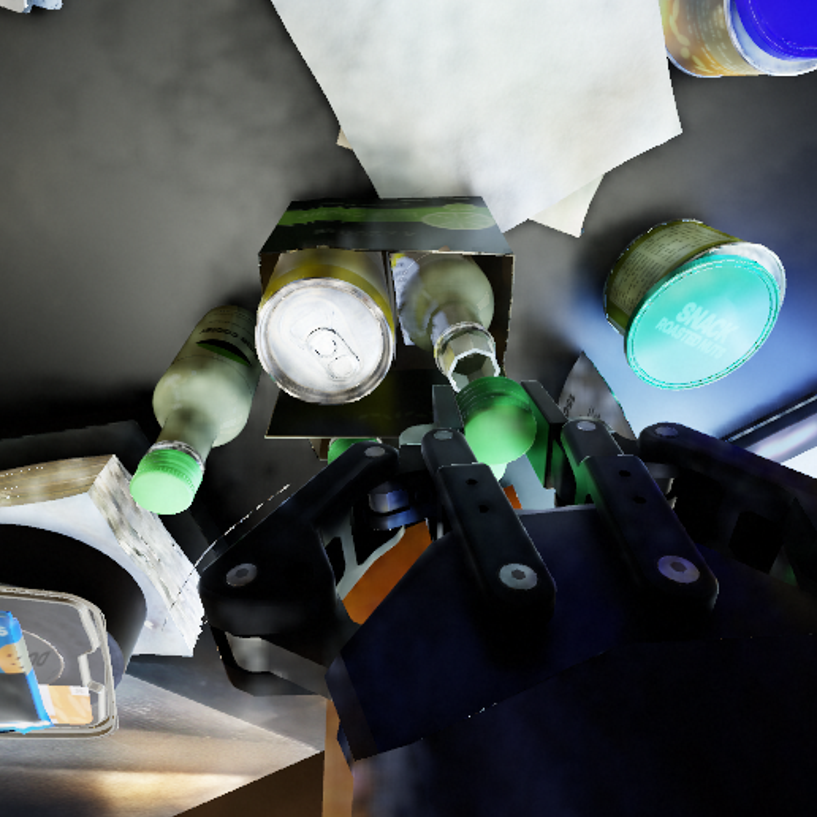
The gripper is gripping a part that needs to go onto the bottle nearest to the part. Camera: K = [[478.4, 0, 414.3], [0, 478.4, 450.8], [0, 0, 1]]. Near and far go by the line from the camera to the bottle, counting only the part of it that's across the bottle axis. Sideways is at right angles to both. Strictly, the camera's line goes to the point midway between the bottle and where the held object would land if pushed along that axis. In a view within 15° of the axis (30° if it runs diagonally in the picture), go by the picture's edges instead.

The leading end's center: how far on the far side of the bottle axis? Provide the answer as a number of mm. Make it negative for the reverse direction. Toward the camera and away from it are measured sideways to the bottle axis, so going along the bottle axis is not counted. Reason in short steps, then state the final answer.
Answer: Leading end at [488, 405], bottle at [473, 373]
Gap along the axis ≈ 27.4 mm
Pushed straight on, it lands at [472, 367]
Its miss has a component of 5.5 px closer to the camera
Scale that way ≈ 2.25 px/mm
Offset = 5.5 / 2.25 = 2.4 mm
Answer: -2.4

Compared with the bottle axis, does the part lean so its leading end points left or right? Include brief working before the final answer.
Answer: Leading end at [488, 405]
10 mm back along its center line: [493, 423]
If it were straight, that would be at [495, 422]
The difference has a component of 2.4 px left
At about 3.15 px/mm, that's 2.4 / 3.15 = 0.8 mm
Its rear end leans asin(0.8 / 10) = 5° that way, so its leading end points right
Answer: right
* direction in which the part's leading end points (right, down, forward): [-0.05, -0.66, 0.75]
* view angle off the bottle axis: 31 degrees
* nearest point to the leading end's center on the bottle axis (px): [489, 411]
